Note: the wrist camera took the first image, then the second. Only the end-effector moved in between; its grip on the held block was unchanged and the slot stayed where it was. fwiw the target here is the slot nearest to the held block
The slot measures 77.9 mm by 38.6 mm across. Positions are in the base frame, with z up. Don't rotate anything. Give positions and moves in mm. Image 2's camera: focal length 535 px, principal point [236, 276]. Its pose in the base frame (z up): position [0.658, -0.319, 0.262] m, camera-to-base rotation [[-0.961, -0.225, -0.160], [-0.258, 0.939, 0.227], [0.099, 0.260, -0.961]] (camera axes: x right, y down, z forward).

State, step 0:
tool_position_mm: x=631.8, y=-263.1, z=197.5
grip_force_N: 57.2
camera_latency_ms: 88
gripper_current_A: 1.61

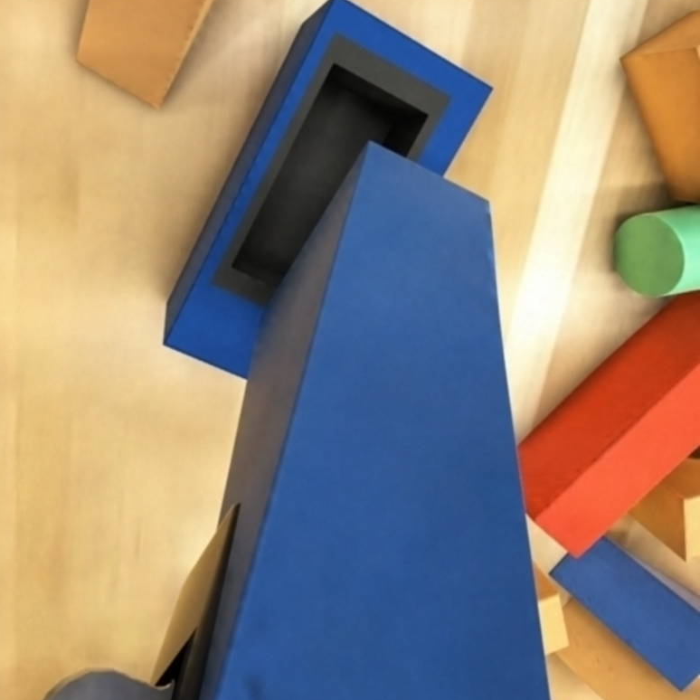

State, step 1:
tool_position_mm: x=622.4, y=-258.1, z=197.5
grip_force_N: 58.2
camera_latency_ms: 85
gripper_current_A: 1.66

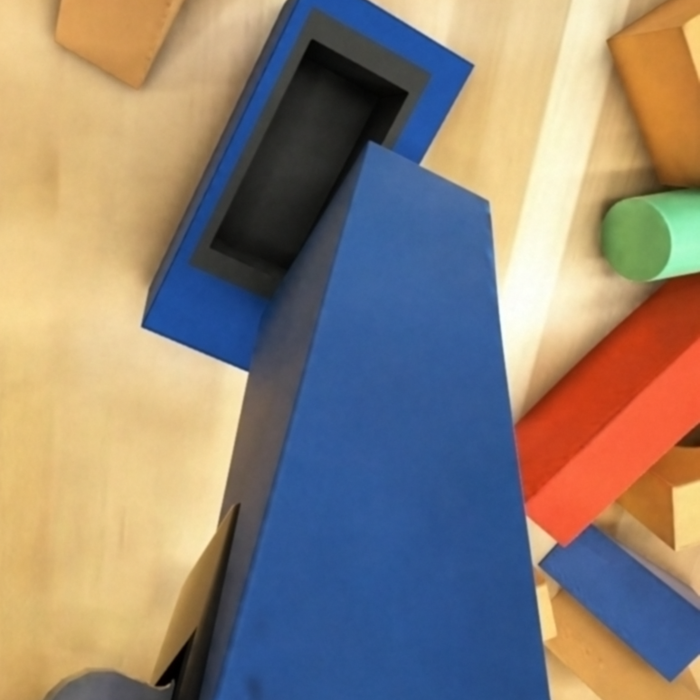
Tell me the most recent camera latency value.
85 ms
